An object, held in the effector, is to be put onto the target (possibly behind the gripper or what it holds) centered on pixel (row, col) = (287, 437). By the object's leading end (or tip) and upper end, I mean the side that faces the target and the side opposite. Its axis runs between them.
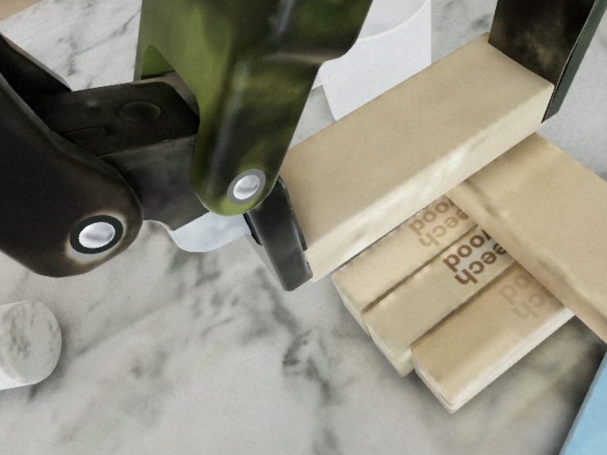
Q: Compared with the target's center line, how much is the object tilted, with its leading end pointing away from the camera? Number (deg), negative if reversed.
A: -2

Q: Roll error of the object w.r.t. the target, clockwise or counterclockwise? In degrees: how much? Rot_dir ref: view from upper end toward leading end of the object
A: counterclockwise, 1 degree

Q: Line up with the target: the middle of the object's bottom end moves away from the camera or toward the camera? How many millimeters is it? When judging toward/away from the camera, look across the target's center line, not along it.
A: toward, 23.8 mm

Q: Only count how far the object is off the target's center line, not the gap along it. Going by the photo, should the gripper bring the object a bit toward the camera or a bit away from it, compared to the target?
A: A bit toward the camera, 23.8 mm.

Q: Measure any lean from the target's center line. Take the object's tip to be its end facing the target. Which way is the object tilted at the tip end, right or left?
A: Left

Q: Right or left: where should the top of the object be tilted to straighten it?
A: left
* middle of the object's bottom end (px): (405, 167)
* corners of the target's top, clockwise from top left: (360, 314), (476, 225), (517, 260), (394, 357)
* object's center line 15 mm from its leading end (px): (408, 126)
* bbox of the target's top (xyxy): [360, 225, 517, 357]
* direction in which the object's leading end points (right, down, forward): [0.11, 0.54, 0.84]
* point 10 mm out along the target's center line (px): (437, 272)
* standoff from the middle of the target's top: 23.5 mm
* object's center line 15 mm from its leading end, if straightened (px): (400, 128)
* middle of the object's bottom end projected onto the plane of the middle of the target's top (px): (411, 215)
